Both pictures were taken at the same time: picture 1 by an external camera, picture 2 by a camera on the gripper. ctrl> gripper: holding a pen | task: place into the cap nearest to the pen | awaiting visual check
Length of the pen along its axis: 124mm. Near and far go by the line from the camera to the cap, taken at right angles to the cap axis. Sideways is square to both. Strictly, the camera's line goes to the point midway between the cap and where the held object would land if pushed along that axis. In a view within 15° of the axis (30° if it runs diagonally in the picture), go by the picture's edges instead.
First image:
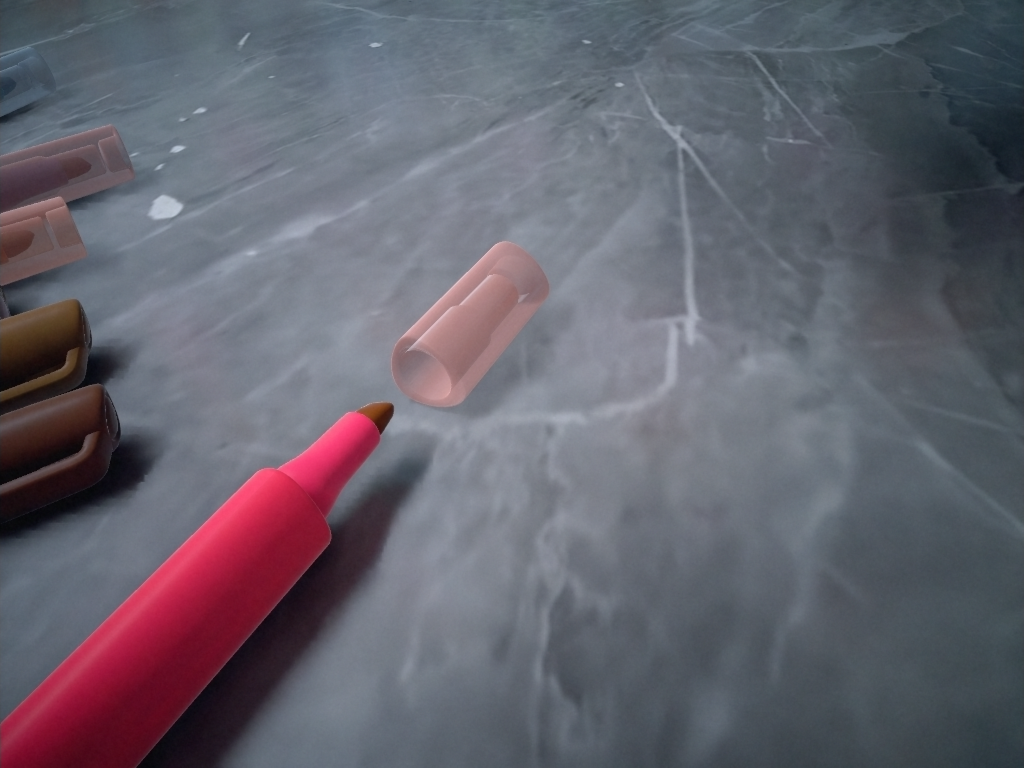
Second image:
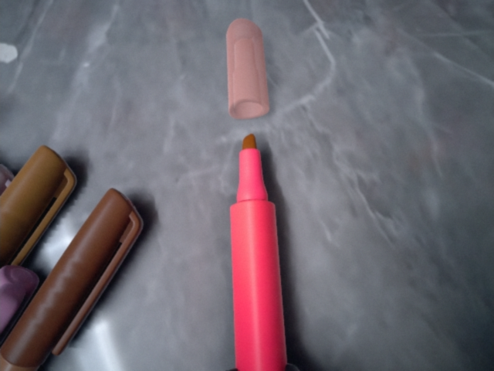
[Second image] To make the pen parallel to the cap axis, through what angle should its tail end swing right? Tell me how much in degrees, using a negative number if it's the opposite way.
0

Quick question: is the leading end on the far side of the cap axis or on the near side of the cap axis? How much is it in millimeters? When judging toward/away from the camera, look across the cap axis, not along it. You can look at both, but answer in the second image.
near side, 2.1 mm

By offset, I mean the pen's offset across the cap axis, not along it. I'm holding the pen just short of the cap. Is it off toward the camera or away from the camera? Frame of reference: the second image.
It's off toward the camera.

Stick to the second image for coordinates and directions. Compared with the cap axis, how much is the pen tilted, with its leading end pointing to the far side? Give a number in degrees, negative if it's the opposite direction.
1
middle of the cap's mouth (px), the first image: [424, 375]
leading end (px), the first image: [389, 403]
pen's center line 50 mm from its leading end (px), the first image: [179, 627]
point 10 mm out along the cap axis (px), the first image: [393, 409]
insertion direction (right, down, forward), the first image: [0.47, -0.59, 0.66]
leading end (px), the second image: [249, 133]
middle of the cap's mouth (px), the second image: [248, 110]
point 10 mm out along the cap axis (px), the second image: [249, 134]
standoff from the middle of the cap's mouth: 10.8 mm
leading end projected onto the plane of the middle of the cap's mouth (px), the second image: [248, 107]
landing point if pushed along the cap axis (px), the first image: [423, 366]

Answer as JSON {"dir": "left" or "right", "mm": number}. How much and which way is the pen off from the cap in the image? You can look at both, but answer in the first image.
{"dir": "left", "mm": 1.3}

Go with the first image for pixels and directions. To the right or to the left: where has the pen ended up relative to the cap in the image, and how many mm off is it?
To the left, 1.3 mm
